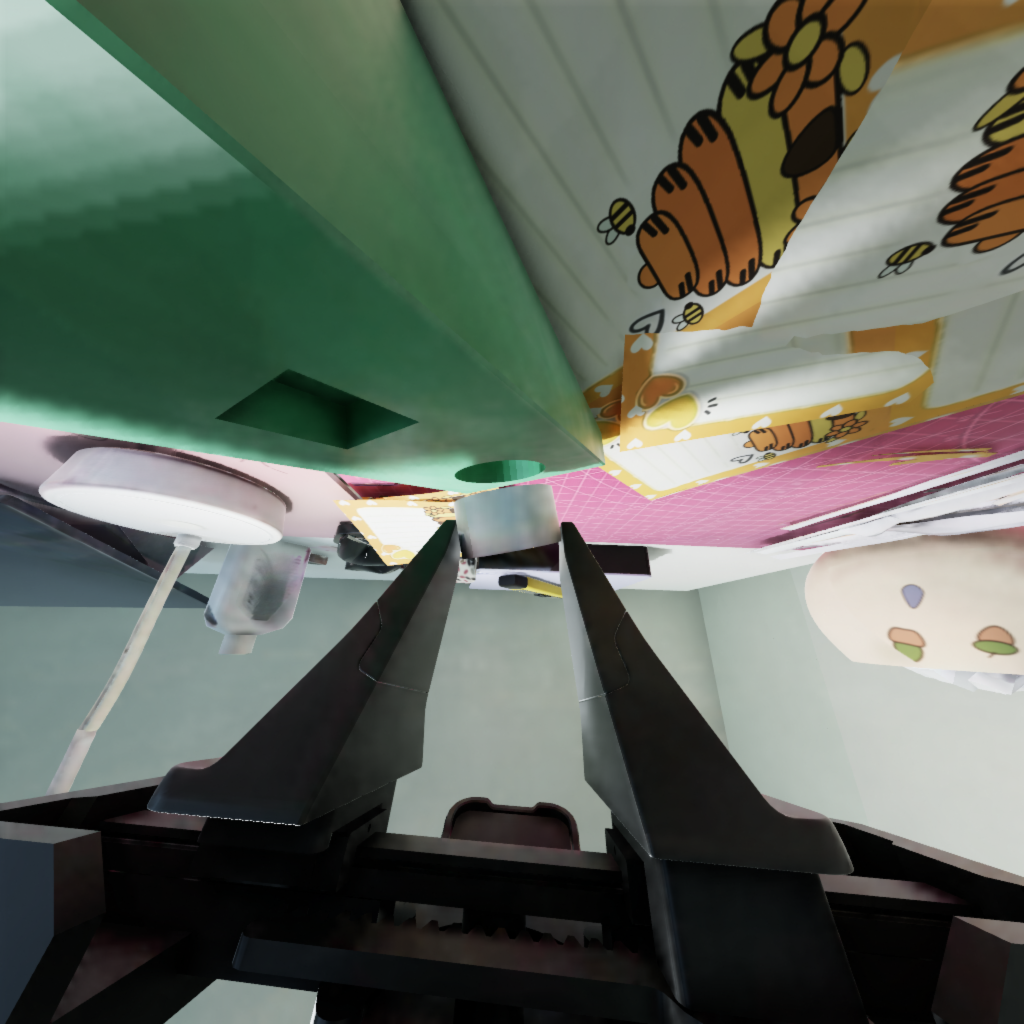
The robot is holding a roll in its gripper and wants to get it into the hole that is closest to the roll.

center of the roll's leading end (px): (502, 496)
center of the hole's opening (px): (500, 473)
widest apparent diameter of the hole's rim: 91 px
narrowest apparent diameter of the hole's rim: 21 px
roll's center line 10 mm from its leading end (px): (507, 524)
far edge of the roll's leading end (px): (503, 502)
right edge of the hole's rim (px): (545, 468)
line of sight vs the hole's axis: 77 deg
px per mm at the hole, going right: 2.6
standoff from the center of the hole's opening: 1.09 cm
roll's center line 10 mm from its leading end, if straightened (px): (505, 524)
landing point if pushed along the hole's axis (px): (499, 465)
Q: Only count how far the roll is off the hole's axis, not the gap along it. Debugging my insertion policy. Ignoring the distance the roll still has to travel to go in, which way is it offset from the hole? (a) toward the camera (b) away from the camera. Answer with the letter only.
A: a
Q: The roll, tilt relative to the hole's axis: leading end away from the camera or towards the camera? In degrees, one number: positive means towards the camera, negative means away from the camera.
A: +1
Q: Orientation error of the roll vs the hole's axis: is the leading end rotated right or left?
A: left
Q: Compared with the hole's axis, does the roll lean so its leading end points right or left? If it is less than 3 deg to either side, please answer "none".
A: left
